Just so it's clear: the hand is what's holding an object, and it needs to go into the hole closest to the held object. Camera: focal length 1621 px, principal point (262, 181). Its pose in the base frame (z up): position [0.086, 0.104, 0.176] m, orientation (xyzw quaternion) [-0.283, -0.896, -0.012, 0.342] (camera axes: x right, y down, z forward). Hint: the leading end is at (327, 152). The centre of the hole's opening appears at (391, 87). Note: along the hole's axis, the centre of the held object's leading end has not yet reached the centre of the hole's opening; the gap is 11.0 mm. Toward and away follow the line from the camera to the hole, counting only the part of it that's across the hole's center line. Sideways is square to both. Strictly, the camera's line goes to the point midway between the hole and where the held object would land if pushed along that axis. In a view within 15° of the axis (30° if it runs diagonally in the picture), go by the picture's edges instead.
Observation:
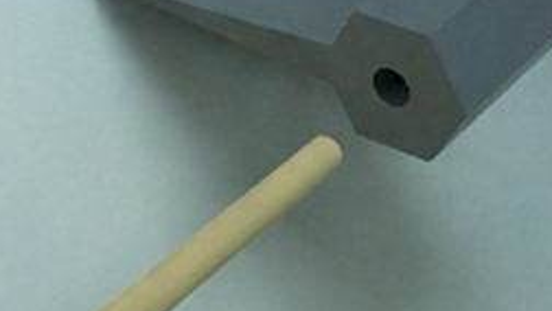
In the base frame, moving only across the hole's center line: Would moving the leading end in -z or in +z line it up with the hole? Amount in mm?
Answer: 3.4 mm +z

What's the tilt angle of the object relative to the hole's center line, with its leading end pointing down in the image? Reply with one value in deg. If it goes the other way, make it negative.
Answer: +1

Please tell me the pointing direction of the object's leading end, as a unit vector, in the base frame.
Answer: [-1.00, 0.04, -0.08]

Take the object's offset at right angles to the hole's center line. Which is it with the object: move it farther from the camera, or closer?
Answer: Move it closer to the camera, 3.8 mm.

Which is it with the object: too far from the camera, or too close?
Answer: Too far from the camera, 3.8 mm.

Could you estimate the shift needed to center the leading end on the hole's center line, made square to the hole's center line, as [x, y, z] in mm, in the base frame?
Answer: [0.0, -1.9, 3.4]

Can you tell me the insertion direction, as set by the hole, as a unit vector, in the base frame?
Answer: [-1.00, 0.00, 0.00]

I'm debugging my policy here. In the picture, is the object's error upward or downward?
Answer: Downward

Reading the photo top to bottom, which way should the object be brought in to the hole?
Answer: Toward the top

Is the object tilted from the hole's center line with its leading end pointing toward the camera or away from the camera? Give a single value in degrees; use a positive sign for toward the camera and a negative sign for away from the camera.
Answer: -5

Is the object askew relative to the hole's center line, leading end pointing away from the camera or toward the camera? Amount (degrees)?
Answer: 5° away

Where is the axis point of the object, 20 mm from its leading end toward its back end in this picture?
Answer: (226, 235)

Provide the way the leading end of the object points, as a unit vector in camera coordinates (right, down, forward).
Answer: [0.57, -0.47, 0.67]

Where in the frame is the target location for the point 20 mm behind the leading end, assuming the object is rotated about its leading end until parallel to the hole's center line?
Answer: (221, 244)

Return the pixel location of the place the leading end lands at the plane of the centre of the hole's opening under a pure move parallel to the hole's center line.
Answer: (379, 106)

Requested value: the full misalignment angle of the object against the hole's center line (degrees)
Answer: 5
